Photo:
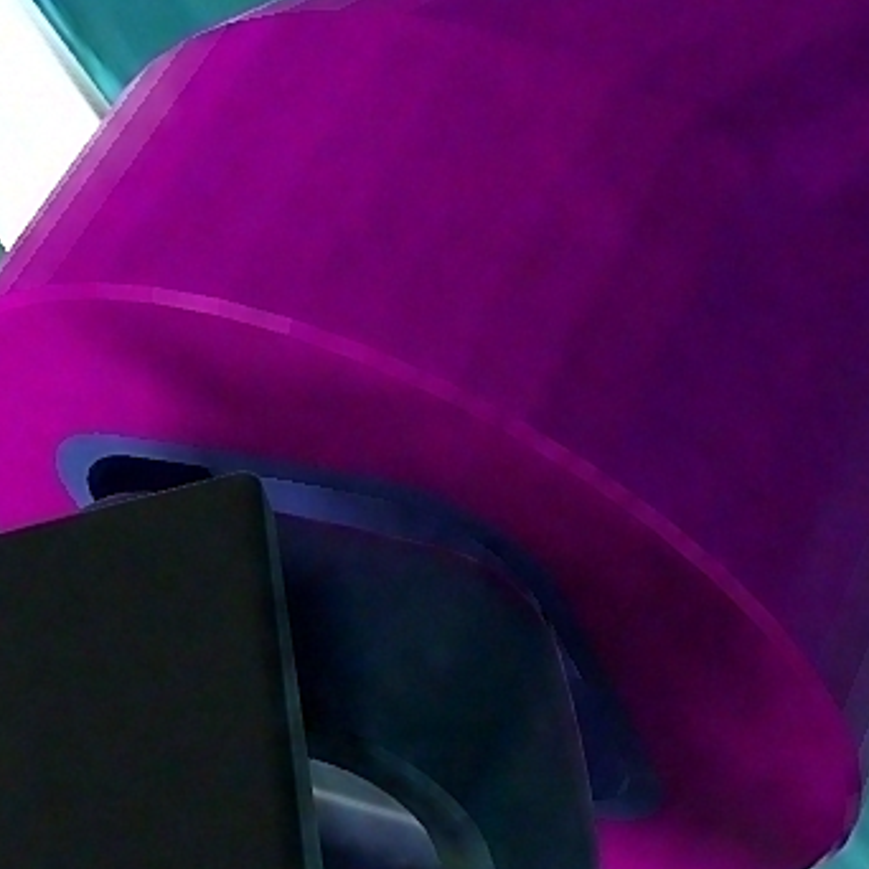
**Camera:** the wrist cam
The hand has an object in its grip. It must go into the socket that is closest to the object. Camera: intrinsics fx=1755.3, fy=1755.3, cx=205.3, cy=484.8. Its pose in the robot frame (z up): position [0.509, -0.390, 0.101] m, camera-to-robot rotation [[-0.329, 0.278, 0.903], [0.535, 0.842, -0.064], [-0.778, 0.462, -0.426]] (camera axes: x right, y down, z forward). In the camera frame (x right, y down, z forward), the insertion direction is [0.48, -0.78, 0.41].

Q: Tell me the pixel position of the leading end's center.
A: (360, 654)
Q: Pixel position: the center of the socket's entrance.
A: (353, 633)
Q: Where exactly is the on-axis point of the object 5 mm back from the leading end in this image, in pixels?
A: (325, 720)
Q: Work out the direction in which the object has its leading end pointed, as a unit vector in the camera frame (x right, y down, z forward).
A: [0.46, -0.70, 0.55]
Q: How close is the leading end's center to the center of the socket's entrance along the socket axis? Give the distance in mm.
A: 5 mm
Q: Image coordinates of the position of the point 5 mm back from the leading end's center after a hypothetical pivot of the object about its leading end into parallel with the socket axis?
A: (323, 725)
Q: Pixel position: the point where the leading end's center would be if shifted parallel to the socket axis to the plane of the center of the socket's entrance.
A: (396, 588)
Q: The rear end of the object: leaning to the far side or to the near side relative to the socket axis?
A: near side
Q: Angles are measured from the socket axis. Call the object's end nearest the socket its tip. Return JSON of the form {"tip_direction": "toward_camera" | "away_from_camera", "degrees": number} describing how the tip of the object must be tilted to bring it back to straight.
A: {"tip_direction": "toward_camera", "degrees": 9.2}
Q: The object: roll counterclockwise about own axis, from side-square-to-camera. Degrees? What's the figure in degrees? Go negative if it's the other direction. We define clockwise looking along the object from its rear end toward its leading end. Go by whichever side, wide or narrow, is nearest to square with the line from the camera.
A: 29.4
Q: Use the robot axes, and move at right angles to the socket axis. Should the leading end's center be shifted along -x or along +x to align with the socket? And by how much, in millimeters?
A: 9 mm +x
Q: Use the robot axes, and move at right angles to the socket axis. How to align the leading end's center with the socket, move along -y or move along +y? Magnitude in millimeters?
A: 1 mm +y
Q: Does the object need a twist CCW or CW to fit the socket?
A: It needs a 7.3° twist CCW.
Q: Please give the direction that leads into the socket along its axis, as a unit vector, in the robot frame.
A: [0.00, -0.43, -0.90]
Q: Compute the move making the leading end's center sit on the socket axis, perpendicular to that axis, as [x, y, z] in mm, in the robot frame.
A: [9.3, 1.3, -0.6]
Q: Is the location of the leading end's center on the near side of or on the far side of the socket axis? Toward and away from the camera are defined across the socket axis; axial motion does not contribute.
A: near side
